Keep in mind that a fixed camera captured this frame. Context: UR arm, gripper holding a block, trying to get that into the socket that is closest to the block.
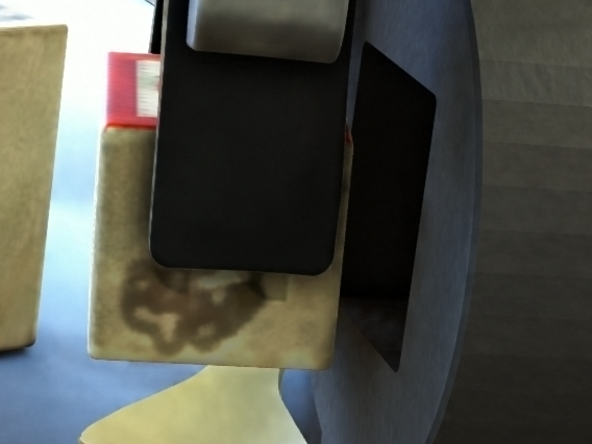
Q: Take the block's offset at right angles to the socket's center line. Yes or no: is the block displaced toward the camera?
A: No
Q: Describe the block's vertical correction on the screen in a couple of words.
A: Move it up
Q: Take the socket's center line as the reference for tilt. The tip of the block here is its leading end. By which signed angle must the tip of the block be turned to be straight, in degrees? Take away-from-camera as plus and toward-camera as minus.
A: +10°
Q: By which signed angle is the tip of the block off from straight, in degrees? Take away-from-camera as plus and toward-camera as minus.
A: -10°
